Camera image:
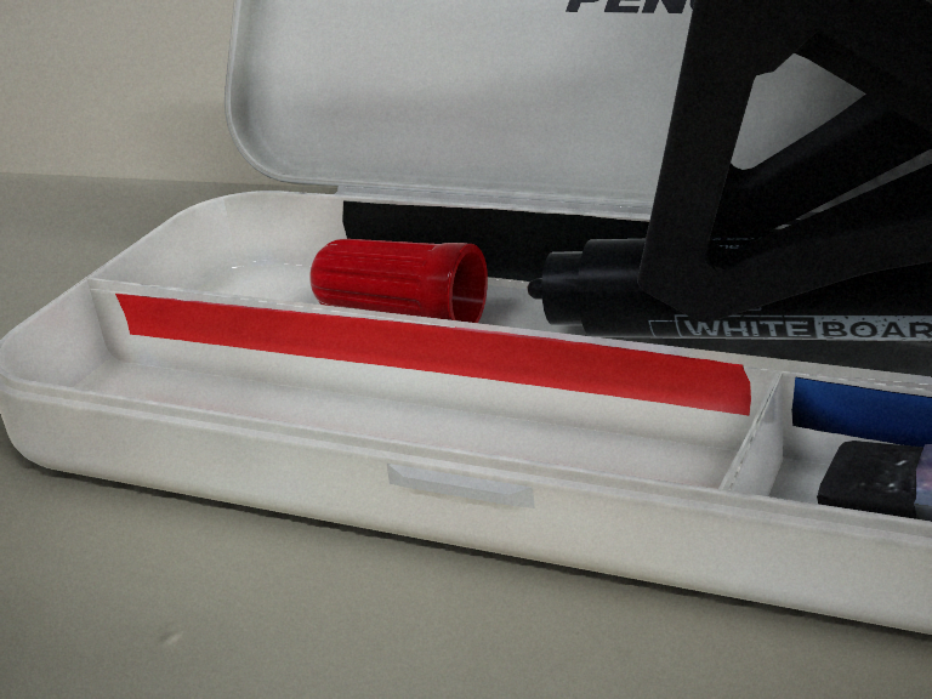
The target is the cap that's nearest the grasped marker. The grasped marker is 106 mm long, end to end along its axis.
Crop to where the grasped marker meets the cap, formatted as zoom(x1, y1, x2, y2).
zoom(370, 100, 670, 400)
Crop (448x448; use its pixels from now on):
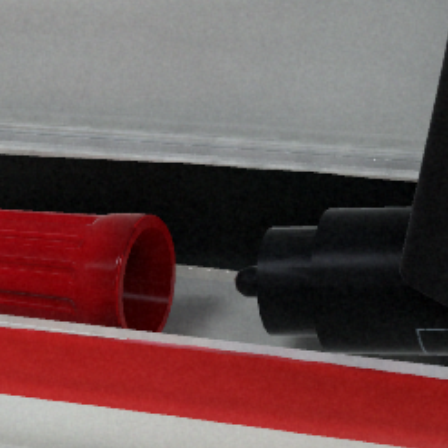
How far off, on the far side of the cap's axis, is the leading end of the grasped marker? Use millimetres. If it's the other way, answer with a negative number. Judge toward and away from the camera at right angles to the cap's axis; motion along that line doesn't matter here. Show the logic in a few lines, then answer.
Leading end at [235, 282], cap at [147, 284]
Gap along the axis ≈ 13.0 mm
Pushed straight in, it lands at [142, 272]
Its miss has a component of 6.0 px to the near side
Scale that way ≈ 3.21 px/mm
Offset = 6.0 / 3.21 = 1.9 mm
Answer: -1.9
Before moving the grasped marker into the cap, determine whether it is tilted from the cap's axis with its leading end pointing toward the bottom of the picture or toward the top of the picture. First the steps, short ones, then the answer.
Leading end at [235, 282]
10 mm back along its center line: [311, 281]
If it were straight, that would be at [309, 289]
The difference has a component of 8.2 px toward the top of the picture
At about 8.0 px/mm, that's 8.2 / 8.0 = 1.0 mm
Its tail end leans asin(1.0 / 10) = 6° that way, so its leading end points toward the bottom of the picture
Answer: down
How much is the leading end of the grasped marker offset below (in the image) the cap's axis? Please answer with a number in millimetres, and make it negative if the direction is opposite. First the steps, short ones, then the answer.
Leading end at [235, 282], cap at [147, 284]
Gap along the axis ≈ 13.0 mm
Pushed straight in, it lands at [142, 272]
Its miss has a component of 11.0 px toward the top of the picture
Scale that way ≈ 7.69 px/mm
Offset = 11.0 / 7.69 = 1.4 mm
Answer: -1.4
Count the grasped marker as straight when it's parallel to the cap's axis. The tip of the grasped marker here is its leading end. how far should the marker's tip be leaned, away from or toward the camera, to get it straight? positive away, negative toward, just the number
+3°
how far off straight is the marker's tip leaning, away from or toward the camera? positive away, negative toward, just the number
-3°
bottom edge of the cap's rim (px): [141, 341]
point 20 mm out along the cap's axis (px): [291, 299]
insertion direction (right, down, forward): [-0.90, -0.12, 0.41]
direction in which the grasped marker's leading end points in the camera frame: [-0.93, -0.01, 0.36]
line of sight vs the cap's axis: 65°
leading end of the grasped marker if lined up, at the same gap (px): [239, 293]
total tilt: 7°
